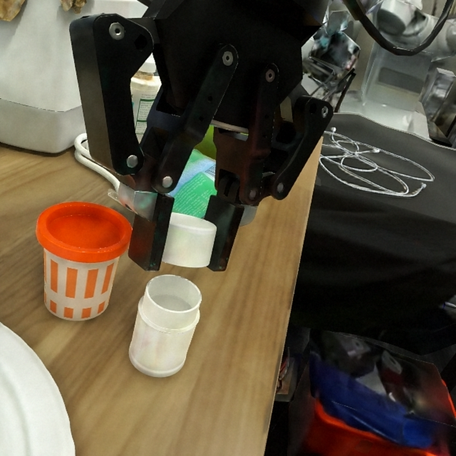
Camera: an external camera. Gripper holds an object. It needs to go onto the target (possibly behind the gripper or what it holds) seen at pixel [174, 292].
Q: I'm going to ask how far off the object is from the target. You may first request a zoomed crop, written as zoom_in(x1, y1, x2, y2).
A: zoom_in(80, 190, 250, 360)
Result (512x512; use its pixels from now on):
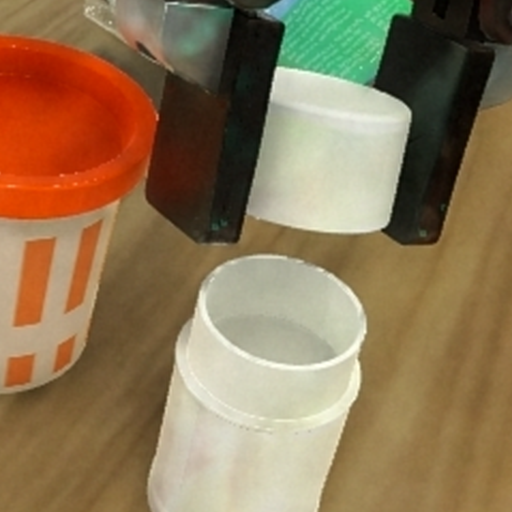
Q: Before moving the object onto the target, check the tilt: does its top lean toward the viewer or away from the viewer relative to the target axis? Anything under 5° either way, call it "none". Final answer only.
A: away
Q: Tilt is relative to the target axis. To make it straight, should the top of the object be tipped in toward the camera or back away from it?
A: It should be tipped 20 degrees in toward the camera.
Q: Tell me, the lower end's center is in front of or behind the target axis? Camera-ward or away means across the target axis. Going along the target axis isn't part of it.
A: behind
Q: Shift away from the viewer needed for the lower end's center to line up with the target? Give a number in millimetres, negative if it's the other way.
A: -5
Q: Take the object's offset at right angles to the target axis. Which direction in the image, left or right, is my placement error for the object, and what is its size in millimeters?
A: Left, 3 mm
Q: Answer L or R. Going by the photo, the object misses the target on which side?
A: L
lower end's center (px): (295, 201)
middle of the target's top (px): (283, 308)
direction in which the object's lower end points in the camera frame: [-0.22, 0.96, 0.17]
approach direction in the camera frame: [-0.26, 0.83, 0.49]
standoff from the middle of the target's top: 19 mm
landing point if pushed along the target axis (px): (273, 287)
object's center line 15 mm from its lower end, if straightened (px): (313, 127)
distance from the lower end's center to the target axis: 6 mm
